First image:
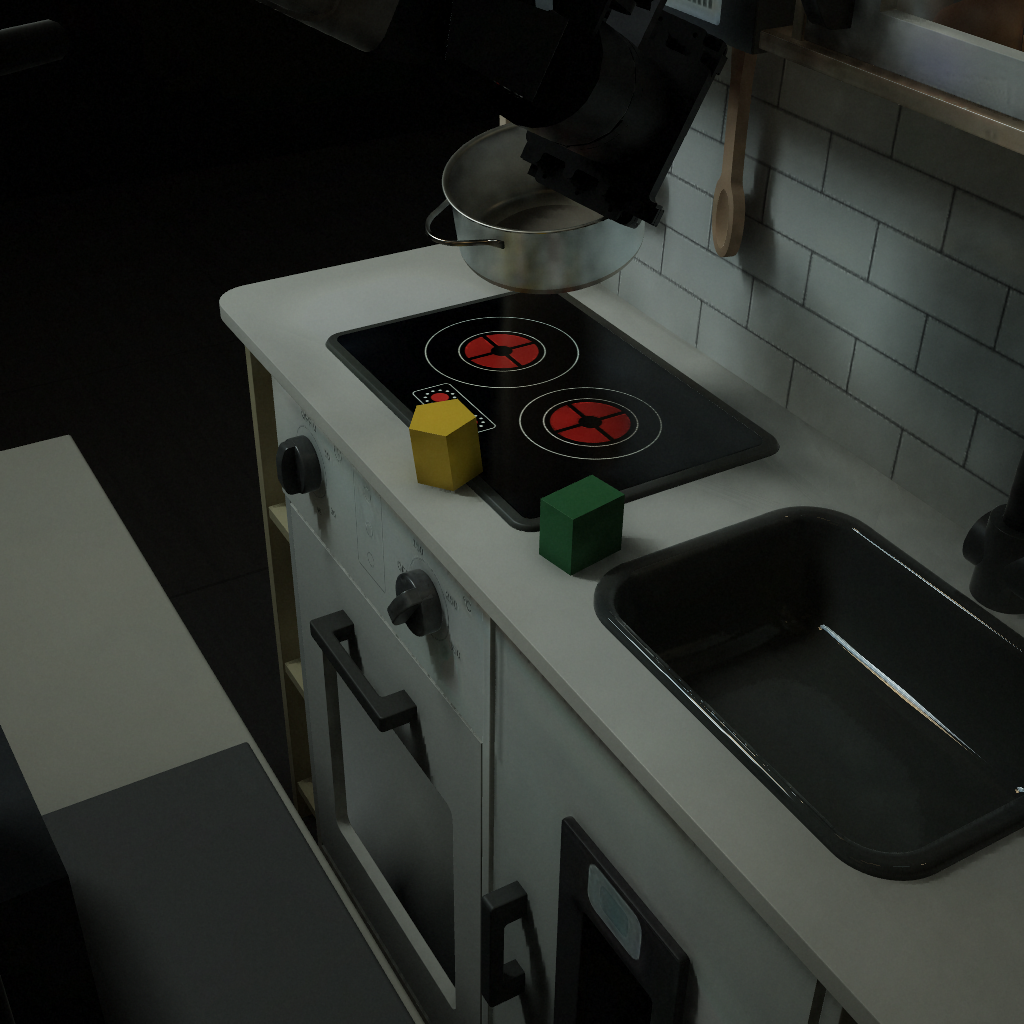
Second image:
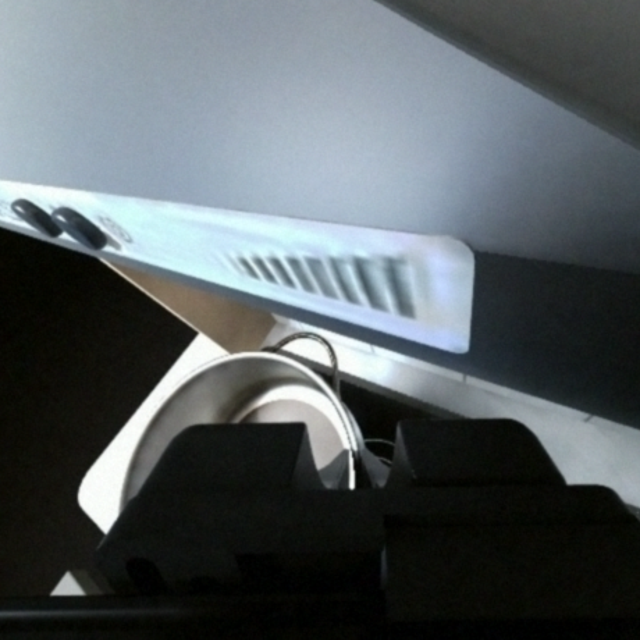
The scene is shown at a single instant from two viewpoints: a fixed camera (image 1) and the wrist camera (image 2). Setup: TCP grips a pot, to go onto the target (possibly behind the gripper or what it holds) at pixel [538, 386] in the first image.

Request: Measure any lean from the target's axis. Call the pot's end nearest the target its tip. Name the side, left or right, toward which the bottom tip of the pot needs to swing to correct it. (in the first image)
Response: left
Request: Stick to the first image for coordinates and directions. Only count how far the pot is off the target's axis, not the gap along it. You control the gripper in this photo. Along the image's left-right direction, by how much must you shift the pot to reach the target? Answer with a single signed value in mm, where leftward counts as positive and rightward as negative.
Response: +6.1 mm
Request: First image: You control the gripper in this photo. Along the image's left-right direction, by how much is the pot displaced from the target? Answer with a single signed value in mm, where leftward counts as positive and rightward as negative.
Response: -6.1 mm
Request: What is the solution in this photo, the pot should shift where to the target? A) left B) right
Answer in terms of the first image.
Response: A
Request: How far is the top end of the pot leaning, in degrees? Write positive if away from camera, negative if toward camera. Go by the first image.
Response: -12°
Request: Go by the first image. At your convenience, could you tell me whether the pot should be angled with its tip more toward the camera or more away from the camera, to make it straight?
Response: Toward
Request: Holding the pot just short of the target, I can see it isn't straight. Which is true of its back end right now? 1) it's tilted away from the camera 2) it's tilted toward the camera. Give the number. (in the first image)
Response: 2
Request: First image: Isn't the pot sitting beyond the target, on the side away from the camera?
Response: No
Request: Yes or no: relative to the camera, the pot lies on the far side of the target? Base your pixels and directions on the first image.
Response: No
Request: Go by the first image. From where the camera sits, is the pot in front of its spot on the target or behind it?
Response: in front
